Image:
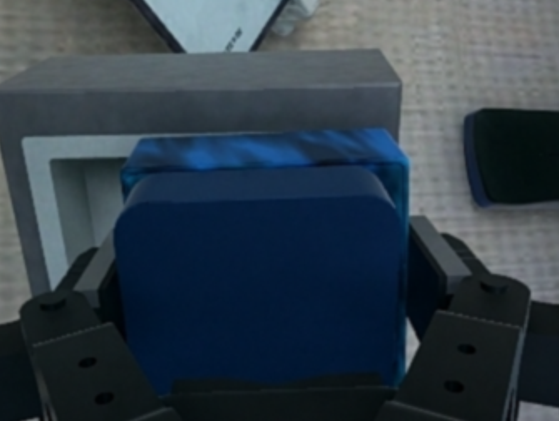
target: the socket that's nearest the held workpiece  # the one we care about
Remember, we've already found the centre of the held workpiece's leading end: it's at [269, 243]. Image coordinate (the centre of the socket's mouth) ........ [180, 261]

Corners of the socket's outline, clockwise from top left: [47, 157], [296, 154], [297, 353], [83, 349]
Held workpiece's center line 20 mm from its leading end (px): [272, 280]
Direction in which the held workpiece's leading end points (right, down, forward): [0.00, -0.35, 0.94]
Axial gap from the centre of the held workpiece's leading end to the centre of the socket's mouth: 5.2 mm
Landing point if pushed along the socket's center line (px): [270, 234]
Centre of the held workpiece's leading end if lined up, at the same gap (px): [177, 270]

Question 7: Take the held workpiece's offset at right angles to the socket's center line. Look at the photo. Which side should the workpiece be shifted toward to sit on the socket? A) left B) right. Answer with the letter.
A

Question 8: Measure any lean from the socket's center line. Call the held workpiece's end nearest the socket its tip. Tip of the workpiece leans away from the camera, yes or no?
Yes

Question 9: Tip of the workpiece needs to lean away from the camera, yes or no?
No

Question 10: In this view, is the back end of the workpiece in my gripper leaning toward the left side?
No

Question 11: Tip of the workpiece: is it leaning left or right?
Left.

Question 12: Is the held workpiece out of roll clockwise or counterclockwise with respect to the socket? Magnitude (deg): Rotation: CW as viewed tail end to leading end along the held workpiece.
0°

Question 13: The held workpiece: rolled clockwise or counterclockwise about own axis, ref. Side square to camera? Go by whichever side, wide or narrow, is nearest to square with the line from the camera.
Clockwise

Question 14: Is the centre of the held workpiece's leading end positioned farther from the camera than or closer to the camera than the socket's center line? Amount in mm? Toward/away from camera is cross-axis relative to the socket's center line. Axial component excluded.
15.3 mm closer

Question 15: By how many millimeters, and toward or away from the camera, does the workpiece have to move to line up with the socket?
15.3 mm away from the camera.
